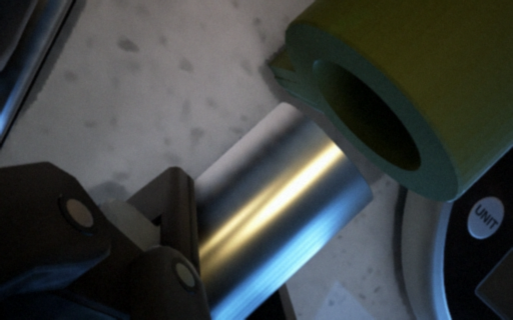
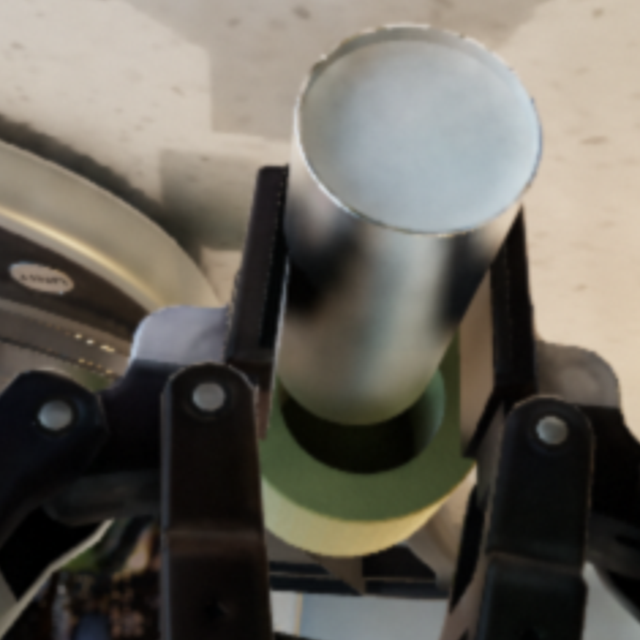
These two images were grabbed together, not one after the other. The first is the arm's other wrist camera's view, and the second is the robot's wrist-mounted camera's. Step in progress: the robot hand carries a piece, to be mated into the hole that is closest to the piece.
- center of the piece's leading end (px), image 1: [325, 151]
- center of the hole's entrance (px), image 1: [363, 116]
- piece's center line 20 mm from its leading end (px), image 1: [262, 209]
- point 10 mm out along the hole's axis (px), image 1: [330, 147]
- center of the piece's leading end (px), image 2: [354, 347]
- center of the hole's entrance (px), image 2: [362, 394]
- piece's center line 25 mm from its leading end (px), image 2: [369, 296]
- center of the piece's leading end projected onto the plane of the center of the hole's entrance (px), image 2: [348, 364]
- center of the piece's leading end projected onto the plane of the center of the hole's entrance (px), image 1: [357, 122]
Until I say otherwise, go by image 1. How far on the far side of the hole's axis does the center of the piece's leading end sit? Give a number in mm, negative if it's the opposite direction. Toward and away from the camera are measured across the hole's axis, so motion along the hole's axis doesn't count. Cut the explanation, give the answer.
6.6
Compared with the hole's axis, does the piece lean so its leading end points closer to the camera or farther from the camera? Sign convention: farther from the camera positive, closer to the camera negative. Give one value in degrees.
-0.4
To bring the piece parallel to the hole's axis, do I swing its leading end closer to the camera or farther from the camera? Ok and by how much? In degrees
0.4° farther
